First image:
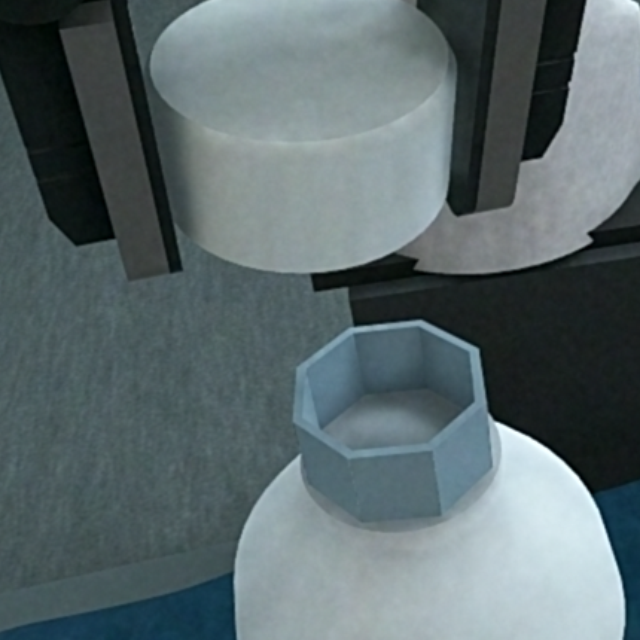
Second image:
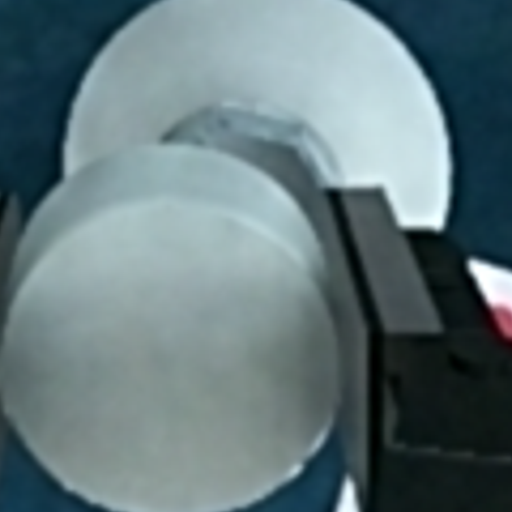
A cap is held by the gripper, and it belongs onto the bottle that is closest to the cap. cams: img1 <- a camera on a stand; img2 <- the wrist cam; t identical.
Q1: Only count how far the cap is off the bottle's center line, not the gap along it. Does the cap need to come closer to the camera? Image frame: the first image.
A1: No.
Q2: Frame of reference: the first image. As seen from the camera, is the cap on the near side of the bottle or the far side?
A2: near
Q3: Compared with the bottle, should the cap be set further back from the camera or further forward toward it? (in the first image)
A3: Further back
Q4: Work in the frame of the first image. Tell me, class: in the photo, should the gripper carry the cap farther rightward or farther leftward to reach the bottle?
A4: It should carry it farther rightward.
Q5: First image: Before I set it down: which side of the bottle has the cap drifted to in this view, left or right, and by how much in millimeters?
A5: Left, 5.5 millimeters
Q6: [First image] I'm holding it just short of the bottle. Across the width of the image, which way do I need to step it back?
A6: To the right.
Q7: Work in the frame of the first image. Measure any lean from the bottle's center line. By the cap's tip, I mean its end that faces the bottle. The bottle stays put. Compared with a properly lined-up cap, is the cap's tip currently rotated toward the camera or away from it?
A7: The tip is rotated 9° away from the camera.
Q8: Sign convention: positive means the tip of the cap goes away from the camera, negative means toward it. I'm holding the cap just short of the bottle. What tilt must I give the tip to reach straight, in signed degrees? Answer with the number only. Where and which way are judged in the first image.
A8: -9
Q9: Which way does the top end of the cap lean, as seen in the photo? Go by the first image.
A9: Right
